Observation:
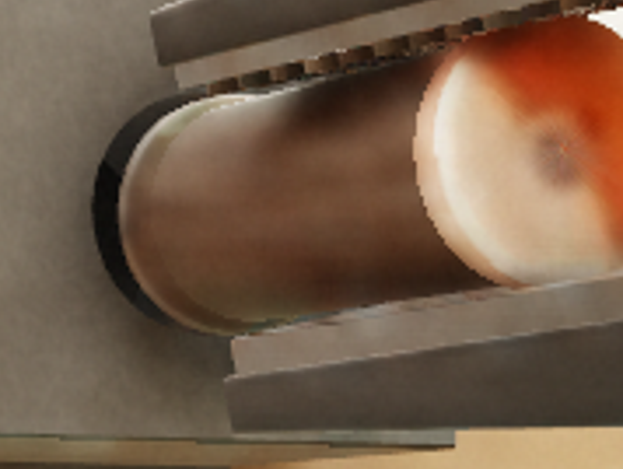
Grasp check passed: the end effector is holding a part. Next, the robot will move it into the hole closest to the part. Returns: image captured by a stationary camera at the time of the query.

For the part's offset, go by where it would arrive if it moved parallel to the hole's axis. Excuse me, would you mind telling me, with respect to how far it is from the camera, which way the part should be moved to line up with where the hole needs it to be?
Farther from the camera

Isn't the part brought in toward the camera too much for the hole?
Yes
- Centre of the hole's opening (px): (202, 213)
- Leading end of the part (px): (223, 217)
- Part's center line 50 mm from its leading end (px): (506, 160)
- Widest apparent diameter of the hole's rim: 243 px
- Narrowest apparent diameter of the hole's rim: 216 px
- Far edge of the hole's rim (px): (308, 191)
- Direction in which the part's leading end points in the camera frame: [-0.36, 0.01, 0.93]
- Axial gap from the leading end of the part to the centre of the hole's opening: 6.5 mm
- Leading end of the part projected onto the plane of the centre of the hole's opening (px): (190, 224)
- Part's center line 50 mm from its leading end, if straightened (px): (514, 157)
